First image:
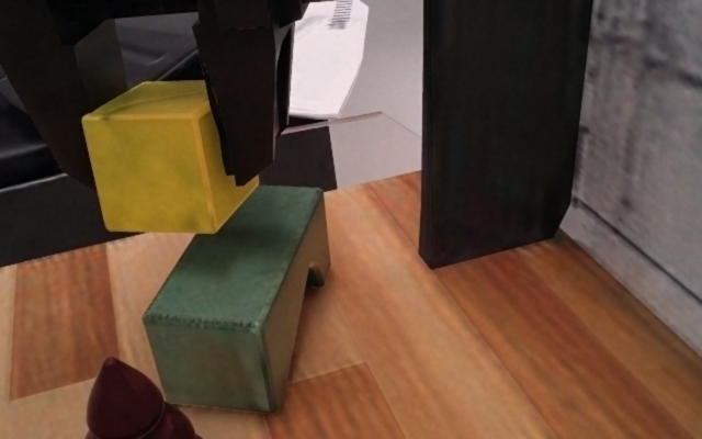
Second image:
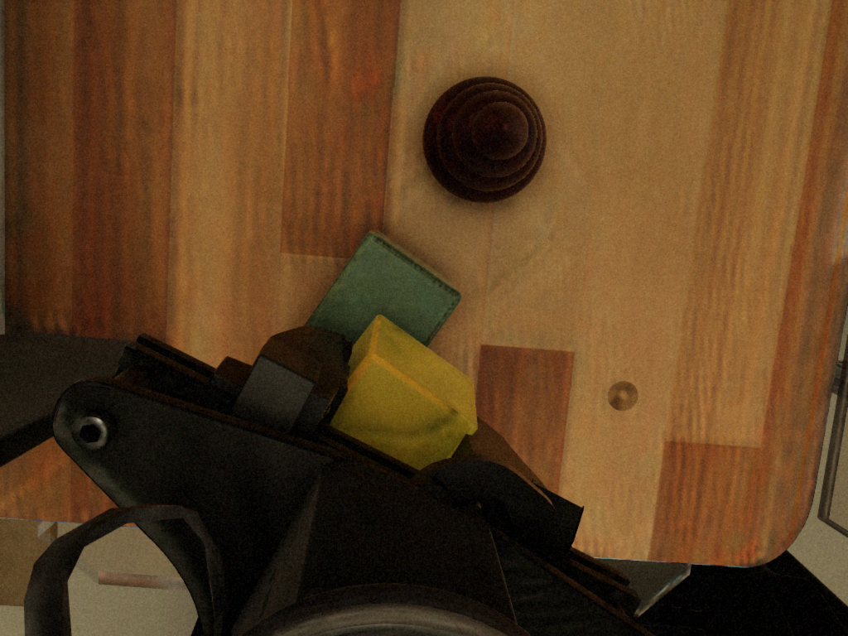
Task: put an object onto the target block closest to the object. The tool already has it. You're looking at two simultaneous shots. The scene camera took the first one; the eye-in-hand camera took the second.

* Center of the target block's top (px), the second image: [348, 361]
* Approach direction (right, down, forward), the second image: [-0.03, -0.16, 0.99]

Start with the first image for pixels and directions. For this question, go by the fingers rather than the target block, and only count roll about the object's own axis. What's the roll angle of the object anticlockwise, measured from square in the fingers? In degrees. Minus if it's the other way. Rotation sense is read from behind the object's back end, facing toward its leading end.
-8
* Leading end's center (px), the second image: [391, 391]
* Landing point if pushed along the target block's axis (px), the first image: [195, 246]
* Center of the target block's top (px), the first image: [241, 243]
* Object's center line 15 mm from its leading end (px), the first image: [175, 151]
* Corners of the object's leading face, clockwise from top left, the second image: [378, 311], [474, 380], [403, 465], [309, 401]
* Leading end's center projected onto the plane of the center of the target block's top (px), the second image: [391, 379]
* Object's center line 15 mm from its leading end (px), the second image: [388, 416]
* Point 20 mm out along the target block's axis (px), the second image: [343, 379]
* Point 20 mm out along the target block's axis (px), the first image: [229, 176]

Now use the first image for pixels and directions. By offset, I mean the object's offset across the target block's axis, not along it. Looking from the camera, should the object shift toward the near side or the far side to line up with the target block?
Near side

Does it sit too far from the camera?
Yes.

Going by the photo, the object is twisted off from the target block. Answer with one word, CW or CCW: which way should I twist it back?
CCW

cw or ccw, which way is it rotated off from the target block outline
cw

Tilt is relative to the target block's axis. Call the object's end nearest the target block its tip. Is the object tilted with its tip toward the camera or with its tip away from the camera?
It's tilted 8° with its tip toward the camera.

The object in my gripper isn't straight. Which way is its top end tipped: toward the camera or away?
Away from the camera.
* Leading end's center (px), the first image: [186, 208]
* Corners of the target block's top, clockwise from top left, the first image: [226, 181], [324, 185], [261, 327], [137, 316]

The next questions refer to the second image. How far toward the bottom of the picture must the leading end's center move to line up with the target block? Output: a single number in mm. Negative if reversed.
-5

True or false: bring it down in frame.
False
